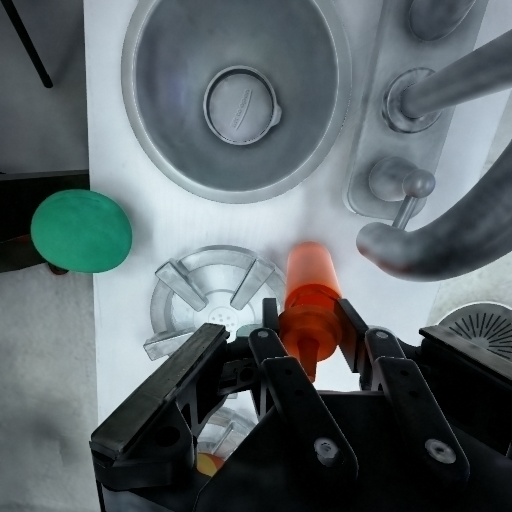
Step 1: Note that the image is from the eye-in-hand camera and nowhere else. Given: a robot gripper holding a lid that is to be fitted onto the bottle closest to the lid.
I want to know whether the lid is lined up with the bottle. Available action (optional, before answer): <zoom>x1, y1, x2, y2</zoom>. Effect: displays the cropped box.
<zoom>210, 230, 370, 390</zoom>
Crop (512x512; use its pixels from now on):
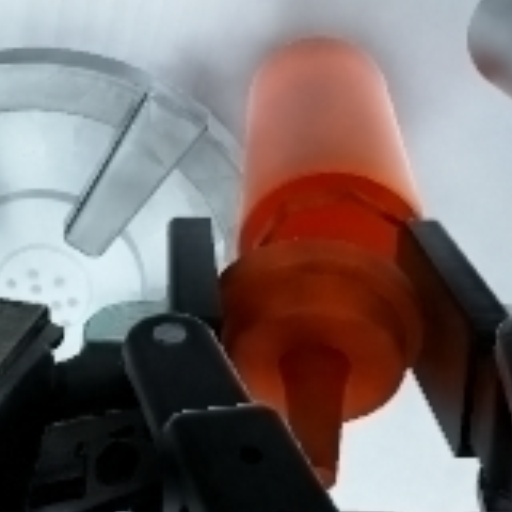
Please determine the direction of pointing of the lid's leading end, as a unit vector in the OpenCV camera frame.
[0.07, -0.54, 0.84]
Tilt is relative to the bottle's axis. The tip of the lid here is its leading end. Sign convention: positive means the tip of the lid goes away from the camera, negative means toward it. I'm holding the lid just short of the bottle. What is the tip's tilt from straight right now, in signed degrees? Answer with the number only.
-15
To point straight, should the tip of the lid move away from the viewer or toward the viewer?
away
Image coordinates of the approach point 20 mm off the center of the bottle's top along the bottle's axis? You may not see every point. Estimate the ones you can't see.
[348, 328]
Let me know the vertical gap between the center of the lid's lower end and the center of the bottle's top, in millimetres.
14 mm
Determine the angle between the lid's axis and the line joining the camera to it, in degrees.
47°
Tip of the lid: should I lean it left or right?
Left.
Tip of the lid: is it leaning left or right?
Right.
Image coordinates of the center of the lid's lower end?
[311, 313]
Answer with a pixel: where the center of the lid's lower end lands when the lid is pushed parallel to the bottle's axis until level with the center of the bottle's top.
[303, 270]
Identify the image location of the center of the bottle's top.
[333, 267]
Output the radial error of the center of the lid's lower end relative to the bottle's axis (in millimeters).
5 mm
